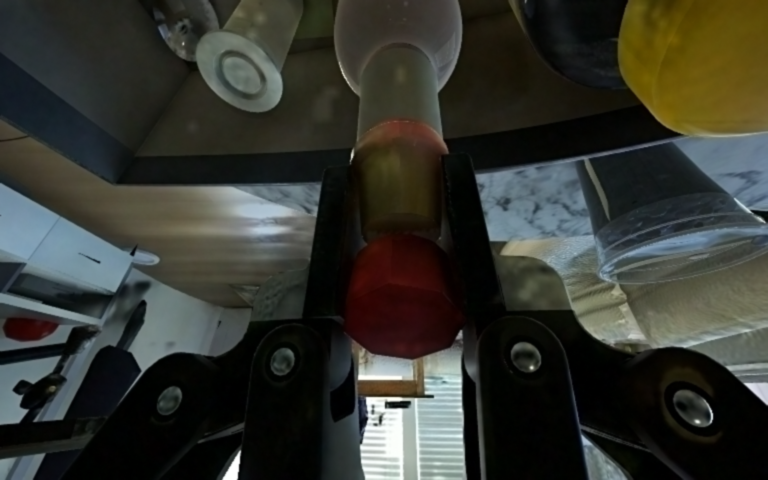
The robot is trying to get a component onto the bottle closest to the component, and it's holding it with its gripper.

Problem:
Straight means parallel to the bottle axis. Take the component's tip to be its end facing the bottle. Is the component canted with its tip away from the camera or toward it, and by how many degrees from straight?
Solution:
Tip away from the camera, 24°
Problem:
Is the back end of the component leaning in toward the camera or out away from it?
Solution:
toward
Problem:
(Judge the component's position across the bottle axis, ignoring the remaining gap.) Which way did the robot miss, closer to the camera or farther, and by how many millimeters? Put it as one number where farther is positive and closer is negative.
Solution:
+6.7 mm
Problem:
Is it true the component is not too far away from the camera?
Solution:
No
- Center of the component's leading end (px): (402, 274)
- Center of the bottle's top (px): (400, 235)
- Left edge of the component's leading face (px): (352, 274)
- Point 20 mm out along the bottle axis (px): (402, 326)
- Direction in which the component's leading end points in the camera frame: [0.05, -0.59, 0.80]
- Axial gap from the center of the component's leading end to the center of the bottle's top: 6.6 mm
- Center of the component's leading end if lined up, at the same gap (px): (401, 262)
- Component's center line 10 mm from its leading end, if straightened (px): (402, 316)
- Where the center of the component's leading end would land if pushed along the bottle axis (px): (401, 249)
